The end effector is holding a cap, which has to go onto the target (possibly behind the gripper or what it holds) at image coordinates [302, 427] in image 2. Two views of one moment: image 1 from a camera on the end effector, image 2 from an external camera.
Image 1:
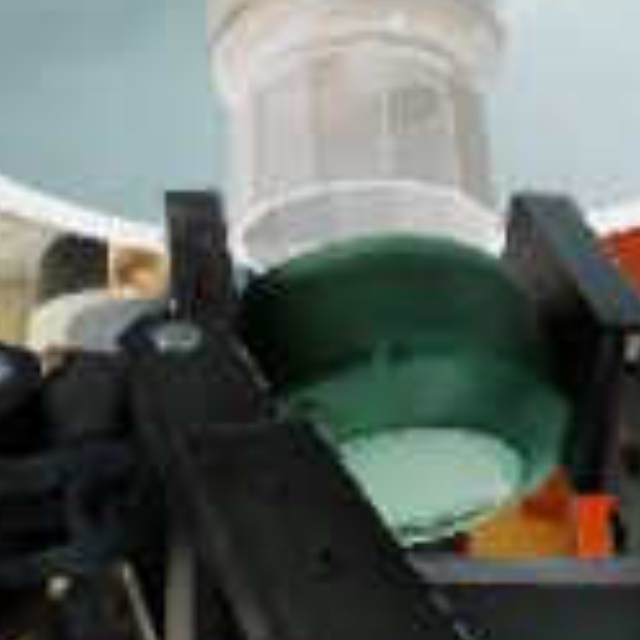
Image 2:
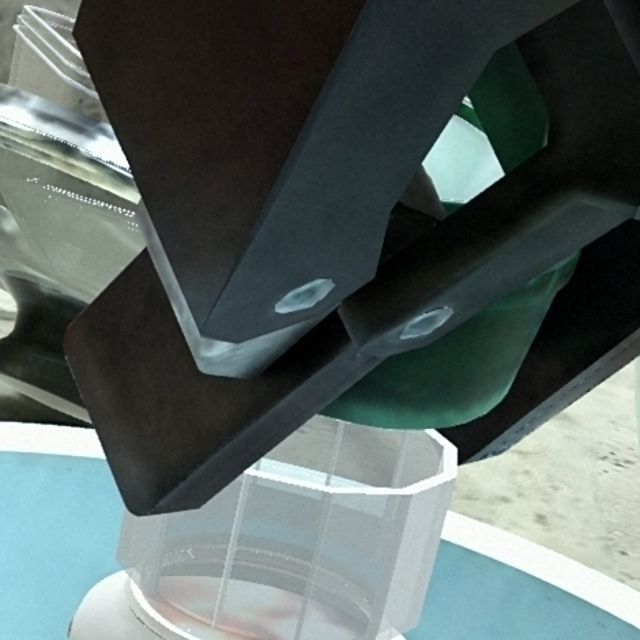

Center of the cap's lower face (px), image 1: (367, 329)
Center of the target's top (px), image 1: (363, 240)
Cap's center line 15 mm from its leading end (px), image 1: (390, 432)
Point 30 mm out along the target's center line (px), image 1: (376, 467)
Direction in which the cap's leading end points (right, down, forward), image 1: [-0.06, -0.75, 0.66]
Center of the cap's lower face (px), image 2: (329, 318)
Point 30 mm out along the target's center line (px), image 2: (363, 154)
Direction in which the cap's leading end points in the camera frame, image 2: [-0.28, 0.76, 0.59]
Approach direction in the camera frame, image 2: [-0.19, 0.91, 0.38]
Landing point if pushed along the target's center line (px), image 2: (304, 428)
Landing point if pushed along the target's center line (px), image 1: (361, 239)

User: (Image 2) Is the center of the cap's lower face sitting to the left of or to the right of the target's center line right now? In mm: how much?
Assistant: Right, 0.3 mm

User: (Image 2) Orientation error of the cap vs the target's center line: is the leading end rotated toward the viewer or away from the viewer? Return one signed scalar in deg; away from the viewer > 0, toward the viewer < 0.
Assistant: +14.3

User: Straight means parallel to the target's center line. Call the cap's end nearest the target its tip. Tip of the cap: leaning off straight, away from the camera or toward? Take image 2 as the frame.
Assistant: Away

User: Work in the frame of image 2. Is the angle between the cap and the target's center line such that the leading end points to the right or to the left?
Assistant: Left
